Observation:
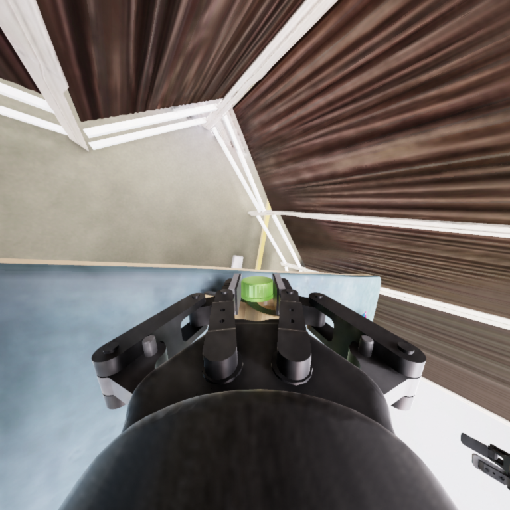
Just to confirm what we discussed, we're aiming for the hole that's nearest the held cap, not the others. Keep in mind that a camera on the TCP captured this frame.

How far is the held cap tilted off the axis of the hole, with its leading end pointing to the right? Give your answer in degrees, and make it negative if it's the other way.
7

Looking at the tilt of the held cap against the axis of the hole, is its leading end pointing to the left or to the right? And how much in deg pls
7° right

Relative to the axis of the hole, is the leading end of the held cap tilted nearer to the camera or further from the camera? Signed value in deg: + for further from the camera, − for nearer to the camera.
1

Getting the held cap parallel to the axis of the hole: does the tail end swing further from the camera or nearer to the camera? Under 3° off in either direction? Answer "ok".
ok

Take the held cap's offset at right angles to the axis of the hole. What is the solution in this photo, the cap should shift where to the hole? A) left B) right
B

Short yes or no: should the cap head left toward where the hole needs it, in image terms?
No
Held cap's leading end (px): (257, 295)
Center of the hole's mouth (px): (273, 303)
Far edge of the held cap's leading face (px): (258, 290)
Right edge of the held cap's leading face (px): (273, 296)
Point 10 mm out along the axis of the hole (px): (274, 293)
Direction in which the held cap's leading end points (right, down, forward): [0.01, 0.99, 0.11]
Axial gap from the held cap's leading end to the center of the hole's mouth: 5.1 mm
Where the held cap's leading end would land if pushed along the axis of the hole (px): (256, 301)
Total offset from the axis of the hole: 15.9 mm
